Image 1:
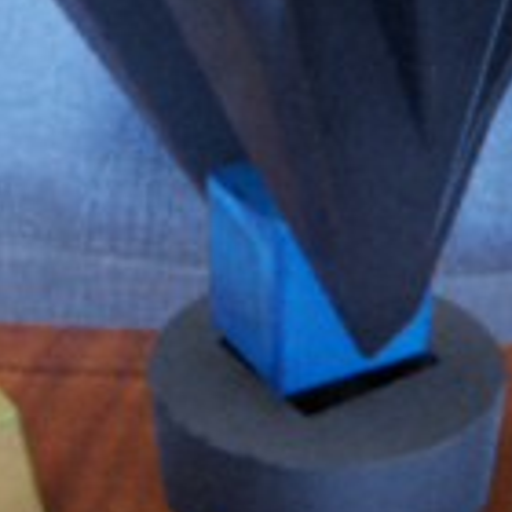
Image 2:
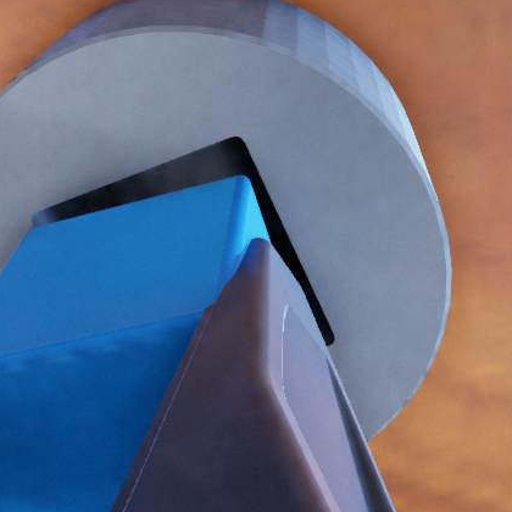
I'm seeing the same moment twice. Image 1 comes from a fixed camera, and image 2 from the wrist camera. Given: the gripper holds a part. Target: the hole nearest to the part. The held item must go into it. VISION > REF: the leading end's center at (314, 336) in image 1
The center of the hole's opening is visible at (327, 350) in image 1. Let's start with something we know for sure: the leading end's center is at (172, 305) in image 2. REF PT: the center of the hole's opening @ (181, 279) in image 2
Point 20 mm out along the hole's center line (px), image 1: (330, 249)
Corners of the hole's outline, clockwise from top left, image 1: (214, 339), (344, 296), (443, 361), (306, 418)
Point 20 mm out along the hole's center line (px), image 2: (155, 379)
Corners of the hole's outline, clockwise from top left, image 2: (27, 215), (240, 133), (338, 344), (130, 408)
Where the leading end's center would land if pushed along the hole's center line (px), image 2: (175, 294)
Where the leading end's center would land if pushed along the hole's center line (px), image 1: (314, 348)
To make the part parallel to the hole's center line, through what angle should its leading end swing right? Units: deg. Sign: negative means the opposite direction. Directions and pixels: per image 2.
0.0
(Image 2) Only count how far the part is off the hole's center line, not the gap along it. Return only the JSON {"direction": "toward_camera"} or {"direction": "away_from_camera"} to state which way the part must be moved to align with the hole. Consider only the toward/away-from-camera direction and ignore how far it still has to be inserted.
{"direction": "toward_camera"}
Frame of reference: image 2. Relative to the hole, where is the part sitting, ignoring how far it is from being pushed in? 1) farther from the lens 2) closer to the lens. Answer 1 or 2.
1
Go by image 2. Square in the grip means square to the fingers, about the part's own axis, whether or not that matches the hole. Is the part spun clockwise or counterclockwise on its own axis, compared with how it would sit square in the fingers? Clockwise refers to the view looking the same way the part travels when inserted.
Clockwise
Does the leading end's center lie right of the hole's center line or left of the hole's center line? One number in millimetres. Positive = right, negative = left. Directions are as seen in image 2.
-0.3
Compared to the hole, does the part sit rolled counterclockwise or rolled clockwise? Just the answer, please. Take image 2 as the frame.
Clockwise
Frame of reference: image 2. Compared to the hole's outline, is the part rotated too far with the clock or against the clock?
with
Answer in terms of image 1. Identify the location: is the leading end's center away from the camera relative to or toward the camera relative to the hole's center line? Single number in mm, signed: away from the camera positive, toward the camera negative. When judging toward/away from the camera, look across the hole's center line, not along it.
0.3
